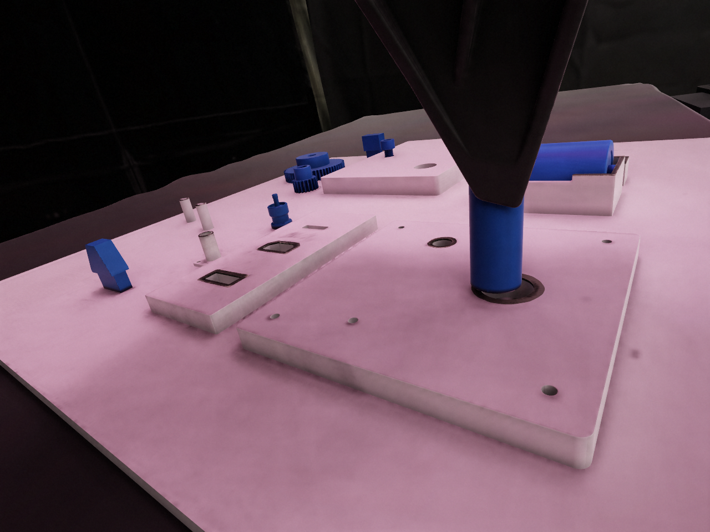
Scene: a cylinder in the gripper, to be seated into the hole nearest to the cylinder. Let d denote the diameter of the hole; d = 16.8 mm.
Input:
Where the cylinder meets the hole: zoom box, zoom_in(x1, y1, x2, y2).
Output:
zoom_in(430, 180, 590, 340)
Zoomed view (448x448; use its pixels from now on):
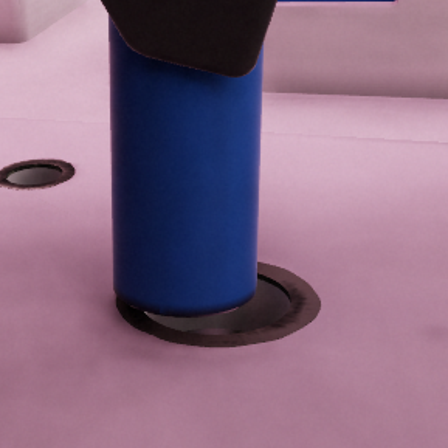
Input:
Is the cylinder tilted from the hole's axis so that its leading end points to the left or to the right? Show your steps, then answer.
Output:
Leading end at (183, 290)
20 mm back along its center line: (184, 127)
If it were straight, that would be at (178, 131)
The difference has a component of 5.8 px to the right
At about 9.49 px/mm, that's 5.8 / 9.49 = 0.6 mm
Its top leans asin(0.6 / 20) = 2° that way, so its leading end points to the left
Final answer: Left
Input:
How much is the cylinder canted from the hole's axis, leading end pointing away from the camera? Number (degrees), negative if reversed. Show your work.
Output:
Leading end at (183, 290)
20 mm back along its center line: (184, 127)
If it were straight, that would be at (178, 131)
The difference has a component of 4.2 px further from the camera
At about 3.12 px/mm, that's 4.2 / 3.12 = 1.3 mm
Its top leans asin(1.3 / 20) = 4° that way, so its leading end points nearer to the camera
Final answer: -4
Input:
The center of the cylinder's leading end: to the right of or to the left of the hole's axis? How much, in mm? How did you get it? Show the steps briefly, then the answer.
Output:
Leading end at (183, 290), hole at (213, 299)
Gap along the axis ≈ 2.3 mm
Pushed straight in, it lands at (183, 307)
Its miss has a component of 30.0 px to the left
Scale that way ≈ 8.91 px/mm
Offset = 30.0 / 8.91 = 3.4 mm
Final answer: Left, 3.4 mm
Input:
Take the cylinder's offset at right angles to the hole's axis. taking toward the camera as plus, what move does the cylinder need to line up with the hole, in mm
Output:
-2.1 mm
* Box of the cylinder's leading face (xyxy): [113, 264, 256, 319]
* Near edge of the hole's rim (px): (215, 335)
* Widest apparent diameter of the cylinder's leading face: 143 px
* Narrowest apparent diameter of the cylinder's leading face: 55 px
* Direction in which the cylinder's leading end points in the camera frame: [0.11, 0.93, 0.35]
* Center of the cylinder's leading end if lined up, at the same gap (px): (213, 282)
